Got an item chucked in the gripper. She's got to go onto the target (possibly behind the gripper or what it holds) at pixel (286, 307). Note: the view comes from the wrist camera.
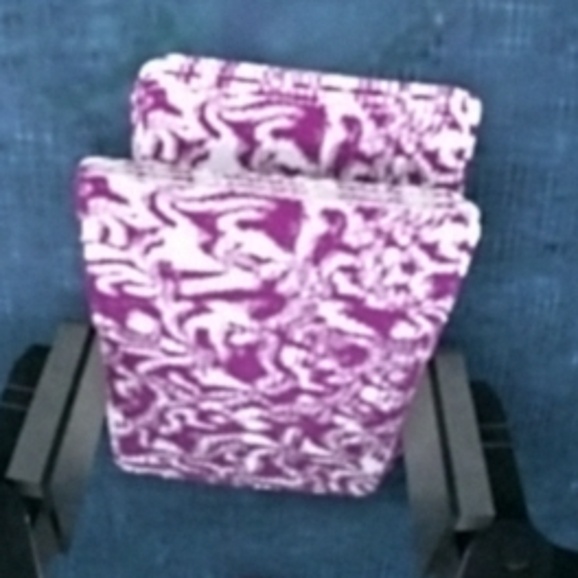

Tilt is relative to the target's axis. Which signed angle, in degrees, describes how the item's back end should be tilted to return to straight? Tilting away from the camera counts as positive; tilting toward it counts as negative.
-15°
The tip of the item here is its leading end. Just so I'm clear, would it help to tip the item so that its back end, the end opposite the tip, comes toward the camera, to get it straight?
Yes
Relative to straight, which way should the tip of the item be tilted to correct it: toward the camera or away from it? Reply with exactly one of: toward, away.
away
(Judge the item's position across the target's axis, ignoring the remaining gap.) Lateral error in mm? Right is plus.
-4.2 mm
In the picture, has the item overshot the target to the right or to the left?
It has overshot to the left.
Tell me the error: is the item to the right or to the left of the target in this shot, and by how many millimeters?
To the left, 4.2 millimeters
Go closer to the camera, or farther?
Closer.
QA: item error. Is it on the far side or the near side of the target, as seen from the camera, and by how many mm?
Far side, 4.1 mm
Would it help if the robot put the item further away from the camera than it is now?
No
